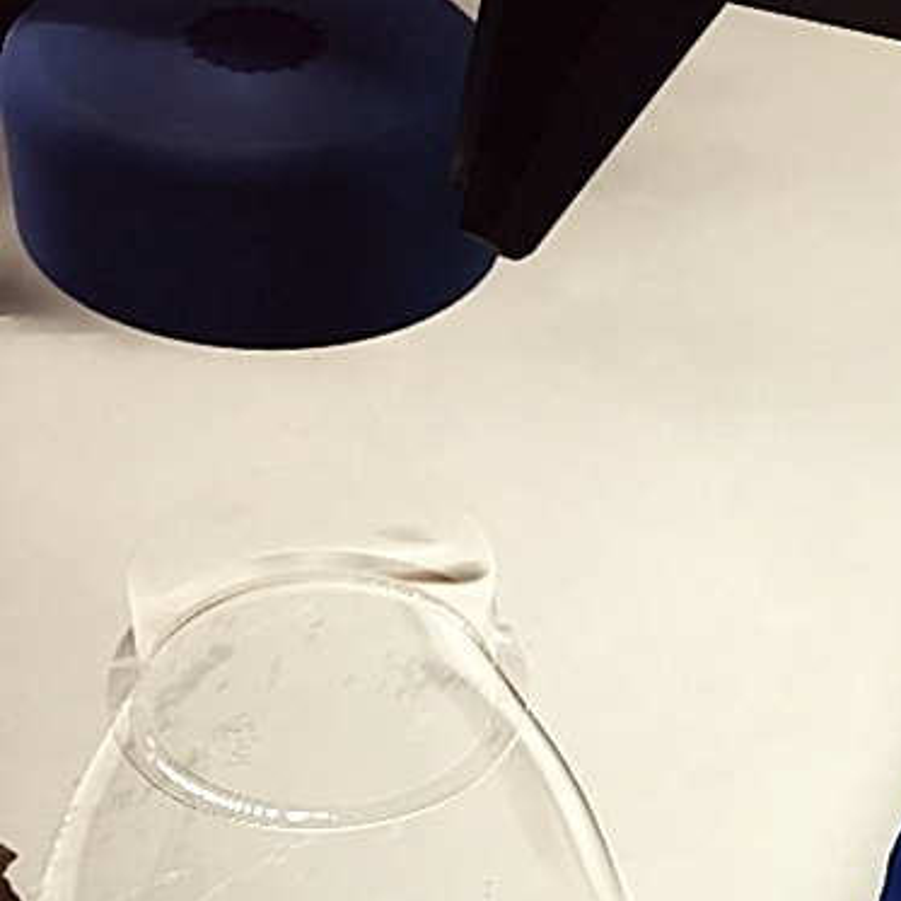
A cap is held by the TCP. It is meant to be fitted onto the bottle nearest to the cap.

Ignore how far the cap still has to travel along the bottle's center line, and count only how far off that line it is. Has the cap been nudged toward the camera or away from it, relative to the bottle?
Toward it

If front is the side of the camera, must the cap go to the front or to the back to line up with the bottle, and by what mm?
To the back, 0.9 mm.

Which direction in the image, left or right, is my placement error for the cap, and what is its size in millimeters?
Left, 1.5 mm

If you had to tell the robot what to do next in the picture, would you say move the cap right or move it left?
I'd say move it right.
